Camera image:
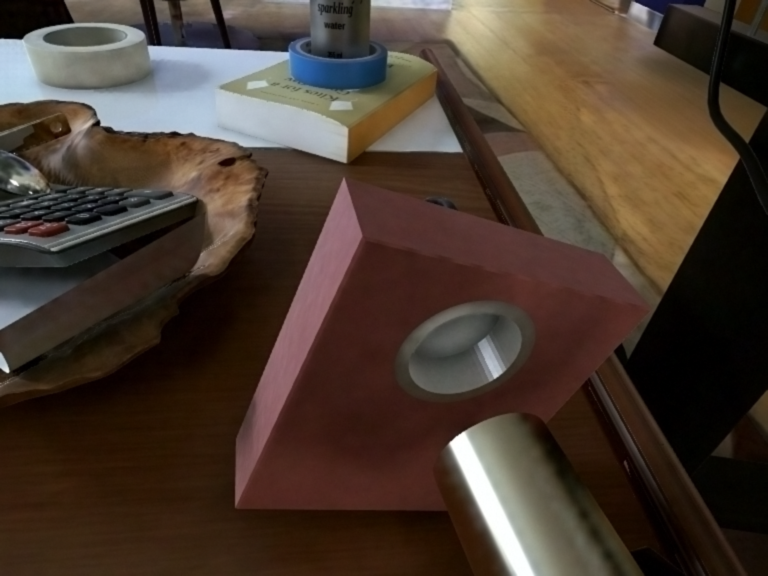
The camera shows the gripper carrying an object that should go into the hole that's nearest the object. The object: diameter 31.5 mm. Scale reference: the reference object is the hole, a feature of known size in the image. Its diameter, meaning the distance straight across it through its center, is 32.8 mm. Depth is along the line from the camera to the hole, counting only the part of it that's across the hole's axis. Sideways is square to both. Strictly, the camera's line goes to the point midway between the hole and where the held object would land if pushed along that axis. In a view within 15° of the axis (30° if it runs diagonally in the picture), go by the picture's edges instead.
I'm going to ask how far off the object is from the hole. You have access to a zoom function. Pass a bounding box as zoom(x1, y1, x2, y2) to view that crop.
zoom(270, 196, 650, 576)
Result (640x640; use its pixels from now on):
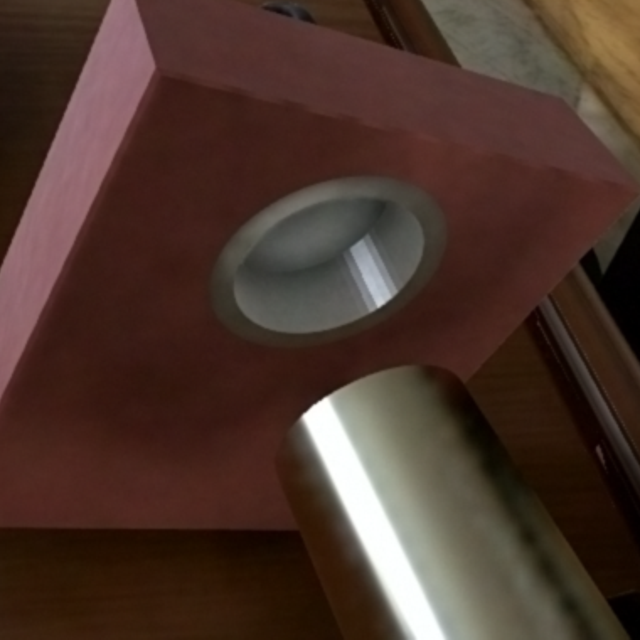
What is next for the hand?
Swing the object's rear end 5.2° left, pivoting on its leading end. Shift the object 4.2 mm right and 9.3 mm toward the camera. Then guide it straight in.
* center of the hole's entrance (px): (329, 269)
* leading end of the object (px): (371, 433)
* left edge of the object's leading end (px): (278, 479)
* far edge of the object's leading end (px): (390, 475)
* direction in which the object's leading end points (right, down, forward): [-0.29, -0.60, 0.74]
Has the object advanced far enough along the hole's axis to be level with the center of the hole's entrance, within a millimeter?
no
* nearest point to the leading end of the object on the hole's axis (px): (385, 394)
